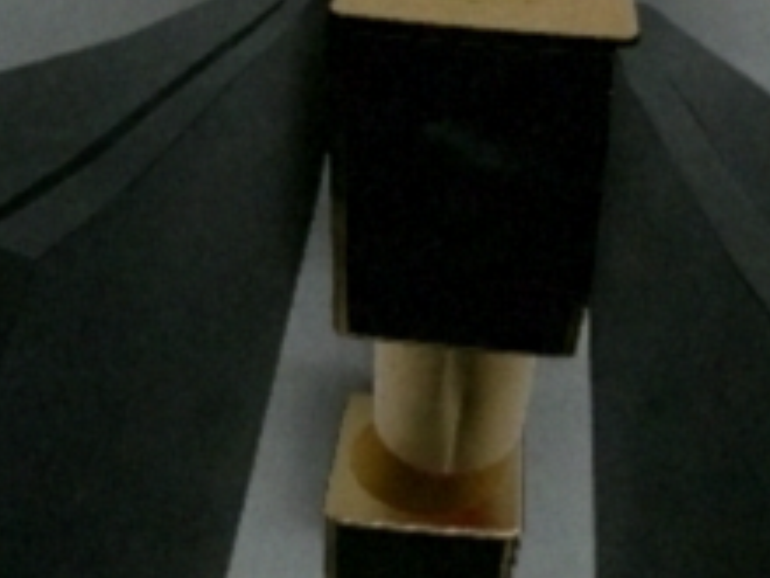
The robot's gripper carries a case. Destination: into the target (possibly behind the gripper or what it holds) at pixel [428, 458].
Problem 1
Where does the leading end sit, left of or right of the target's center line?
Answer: right
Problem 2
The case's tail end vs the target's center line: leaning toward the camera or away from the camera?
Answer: toward
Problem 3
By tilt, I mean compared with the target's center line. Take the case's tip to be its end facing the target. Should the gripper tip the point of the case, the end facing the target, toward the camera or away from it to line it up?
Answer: Toward the camera
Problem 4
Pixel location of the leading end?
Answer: (446, 438)
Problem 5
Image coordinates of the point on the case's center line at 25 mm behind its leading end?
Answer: (459, 309)
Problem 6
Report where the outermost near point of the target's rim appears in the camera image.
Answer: (422, 515)
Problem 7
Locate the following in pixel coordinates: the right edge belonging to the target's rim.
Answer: (507, 464)
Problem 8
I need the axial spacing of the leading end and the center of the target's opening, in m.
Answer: 0.0045
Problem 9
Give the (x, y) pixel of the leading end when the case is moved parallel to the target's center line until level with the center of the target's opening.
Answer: (444, 462)
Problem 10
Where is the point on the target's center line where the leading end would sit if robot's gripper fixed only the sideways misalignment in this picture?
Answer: (430, 435)
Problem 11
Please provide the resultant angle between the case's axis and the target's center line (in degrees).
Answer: 9
